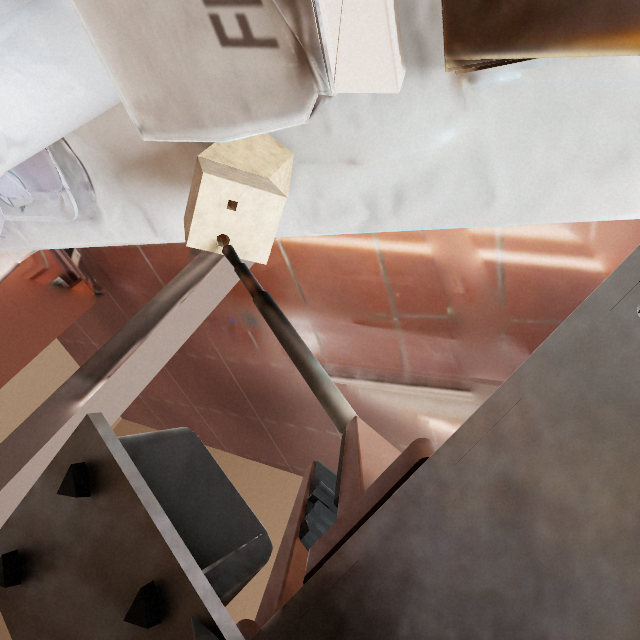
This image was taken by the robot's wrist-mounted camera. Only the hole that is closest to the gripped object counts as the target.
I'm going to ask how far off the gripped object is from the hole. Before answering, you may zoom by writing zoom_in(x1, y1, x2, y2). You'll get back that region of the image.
zoom_in(180, 210, 280, 310)
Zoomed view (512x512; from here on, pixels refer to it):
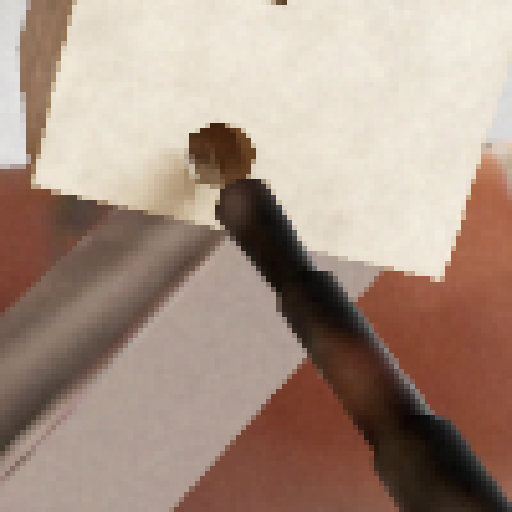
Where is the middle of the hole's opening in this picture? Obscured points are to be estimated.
(220, 156)
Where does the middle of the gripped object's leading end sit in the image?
(242, 201)
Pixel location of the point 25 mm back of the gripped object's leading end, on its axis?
(329, 327)
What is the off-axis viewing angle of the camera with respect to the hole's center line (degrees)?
19
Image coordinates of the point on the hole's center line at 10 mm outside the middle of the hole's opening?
(229, 186)
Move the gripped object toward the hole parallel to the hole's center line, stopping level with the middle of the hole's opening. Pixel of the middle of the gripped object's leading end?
(231, 168)
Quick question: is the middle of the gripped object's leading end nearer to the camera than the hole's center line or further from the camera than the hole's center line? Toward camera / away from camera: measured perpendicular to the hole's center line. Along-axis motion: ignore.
Further
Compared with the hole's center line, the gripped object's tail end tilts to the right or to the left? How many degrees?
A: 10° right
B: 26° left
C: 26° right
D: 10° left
A
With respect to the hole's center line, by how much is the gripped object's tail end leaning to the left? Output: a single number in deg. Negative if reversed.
-10
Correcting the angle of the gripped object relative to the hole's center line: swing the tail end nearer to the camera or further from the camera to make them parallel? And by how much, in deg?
14° nearer
